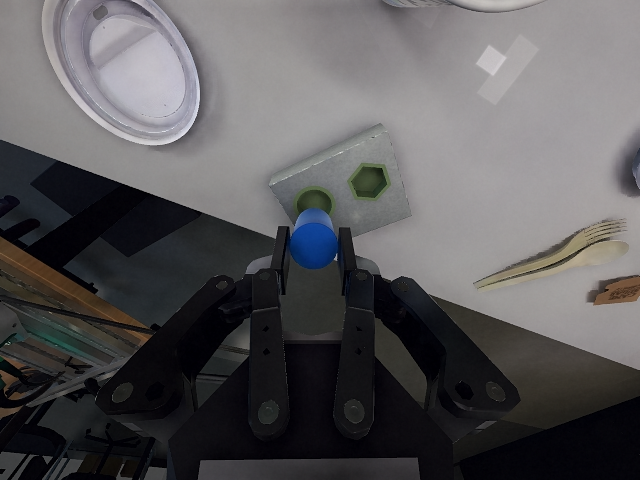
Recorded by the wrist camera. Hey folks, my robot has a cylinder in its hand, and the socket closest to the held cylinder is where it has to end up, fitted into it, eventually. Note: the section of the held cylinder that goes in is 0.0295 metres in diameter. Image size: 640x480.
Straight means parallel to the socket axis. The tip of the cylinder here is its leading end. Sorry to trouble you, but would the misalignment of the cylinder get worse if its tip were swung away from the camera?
Yes
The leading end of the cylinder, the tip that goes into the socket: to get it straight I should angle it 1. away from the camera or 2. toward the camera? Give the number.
2
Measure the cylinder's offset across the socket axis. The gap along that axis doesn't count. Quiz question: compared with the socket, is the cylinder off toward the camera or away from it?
Away from it
